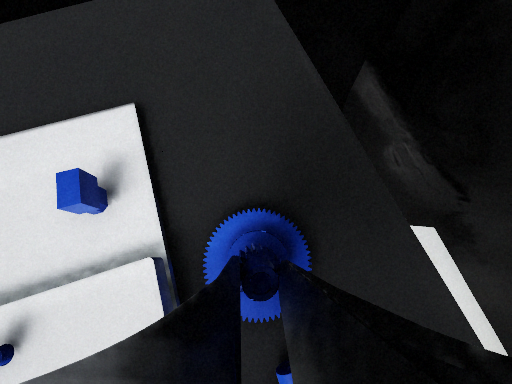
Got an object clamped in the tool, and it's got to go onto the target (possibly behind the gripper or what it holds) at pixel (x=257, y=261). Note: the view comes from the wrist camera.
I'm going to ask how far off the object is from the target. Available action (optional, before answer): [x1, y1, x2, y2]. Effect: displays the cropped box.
[160, 170, 310, 320]
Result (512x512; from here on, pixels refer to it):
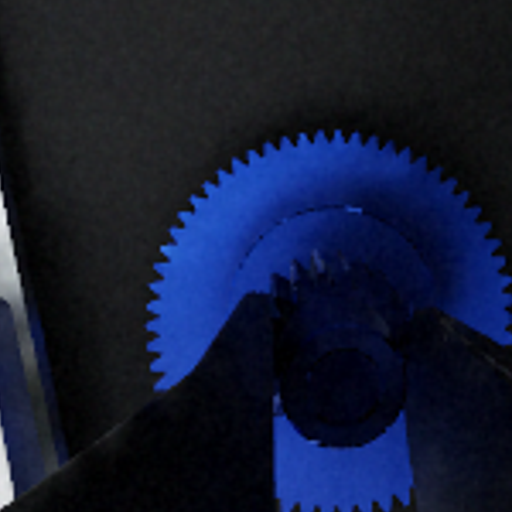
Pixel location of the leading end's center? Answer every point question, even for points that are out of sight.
(327, 325)
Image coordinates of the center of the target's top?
(334, 313)
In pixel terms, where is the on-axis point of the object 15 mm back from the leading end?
(339, 369)
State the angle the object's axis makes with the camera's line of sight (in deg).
21
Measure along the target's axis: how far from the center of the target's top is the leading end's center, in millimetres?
Hard to tell from nearly end-on: probably 4 to 17 mm. A look from the side would settle it.
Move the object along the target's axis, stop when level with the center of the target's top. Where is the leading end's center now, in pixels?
(326, 323)
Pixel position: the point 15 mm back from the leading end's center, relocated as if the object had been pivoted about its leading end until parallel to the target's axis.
(328, 329)
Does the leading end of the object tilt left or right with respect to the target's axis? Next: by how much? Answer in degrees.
5° left
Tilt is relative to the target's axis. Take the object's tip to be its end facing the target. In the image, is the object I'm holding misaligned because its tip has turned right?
No
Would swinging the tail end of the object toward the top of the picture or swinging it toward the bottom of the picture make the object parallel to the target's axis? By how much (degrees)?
19° up
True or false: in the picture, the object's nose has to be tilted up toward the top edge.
False
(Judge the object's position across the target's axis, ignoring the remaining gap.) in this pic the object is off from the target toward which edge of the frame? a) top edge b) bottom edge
b
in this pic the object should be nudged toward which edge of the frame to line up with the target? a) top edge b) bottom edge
a
